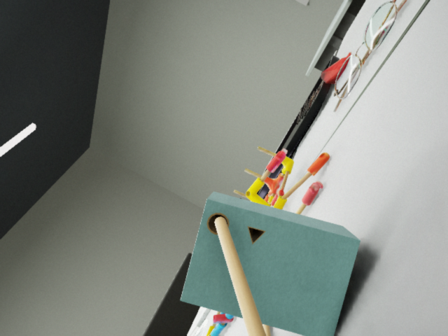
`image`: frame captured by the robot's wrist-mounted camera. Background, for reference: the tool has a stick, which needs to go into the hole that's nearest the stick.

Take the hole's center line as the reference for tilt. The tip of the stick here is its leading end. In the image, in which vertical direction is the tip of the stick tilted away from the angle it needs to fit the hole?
Up

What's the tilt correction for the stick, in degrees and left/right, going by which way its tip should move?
12.3° right

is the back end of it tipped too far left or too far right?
right

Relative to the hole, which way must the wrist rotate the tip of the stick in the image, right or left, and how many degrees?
Right, 12.3 degrees

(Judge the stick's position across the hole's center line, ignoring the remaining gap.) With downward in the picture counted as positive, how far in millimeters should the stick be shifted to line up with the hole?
+3.7 mm

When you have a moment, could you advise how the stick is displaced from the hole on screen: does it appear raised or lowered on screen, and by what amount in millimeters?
Raised, 3.7 mm

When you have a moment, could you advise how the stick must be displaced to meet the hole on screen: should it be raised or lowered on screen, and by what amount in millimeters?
Lowered, 3.7 mm

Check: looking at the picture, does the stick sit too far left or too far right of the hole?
Too far right

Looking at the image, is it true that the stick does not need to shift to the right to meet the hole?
Yes

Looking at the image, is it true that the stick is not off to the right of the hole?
No
